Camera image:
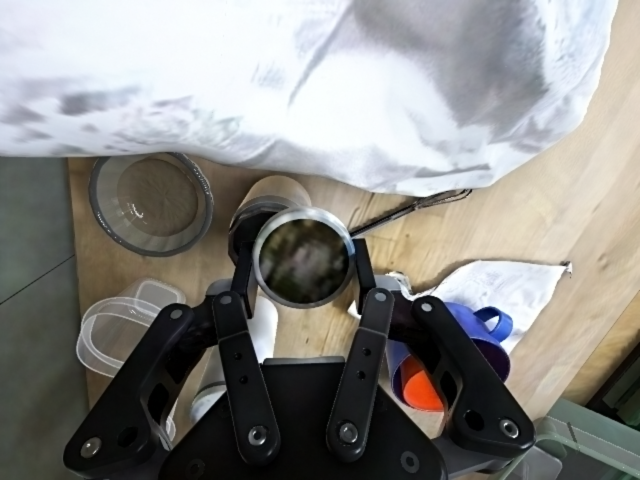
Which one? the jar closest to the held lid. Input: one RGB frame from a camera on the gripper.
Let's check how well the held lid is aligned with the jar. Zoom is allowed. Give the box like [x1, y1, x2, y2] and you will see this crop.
[180, 100, 430, 350]
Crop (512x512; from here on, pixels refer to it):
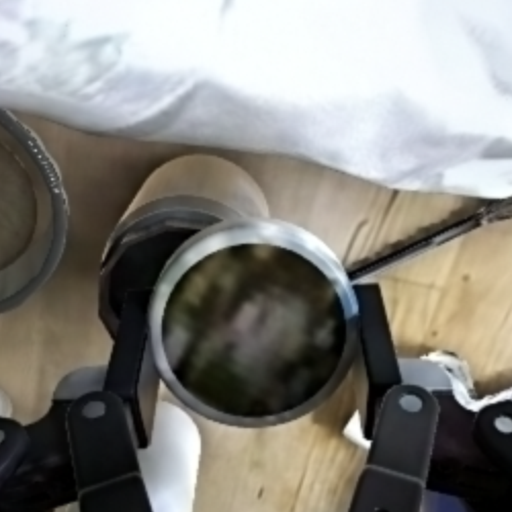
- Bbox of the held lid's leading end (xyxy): [152, 216, 353, 407]
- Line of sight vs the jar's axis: 27 degrees
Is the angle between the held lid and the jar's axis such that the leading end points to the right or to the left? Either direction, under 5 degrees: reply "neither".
neither
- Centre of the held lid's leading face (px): (254, 317)
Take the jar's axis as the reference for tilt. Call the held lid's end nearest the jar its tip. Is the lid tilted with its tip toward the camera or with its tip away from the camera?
It's tilted 6° with its tip away from the camera.
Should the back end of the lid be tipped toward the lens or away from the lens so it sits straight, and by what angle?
Away from the lens, 6°
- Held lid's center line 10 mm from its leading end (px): (255, 331)
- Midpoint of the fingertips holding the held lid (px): (255, 305)
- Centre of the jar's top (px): (182, 305)
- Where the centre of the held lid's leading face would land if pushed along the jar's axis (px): (254, 292)
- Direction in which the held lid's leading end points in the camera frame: [-0.07, -0.32, 0.95]
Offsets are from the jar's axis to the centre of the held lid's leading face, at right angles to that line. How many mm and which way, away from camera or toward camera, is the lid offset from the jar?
6.2 mm toward the camera.
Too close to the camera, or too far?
Too close.
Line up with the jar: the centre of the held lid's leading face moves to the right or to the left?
Left
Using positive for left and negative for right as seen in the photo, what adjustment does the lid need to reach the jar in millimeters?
+20.2 mm
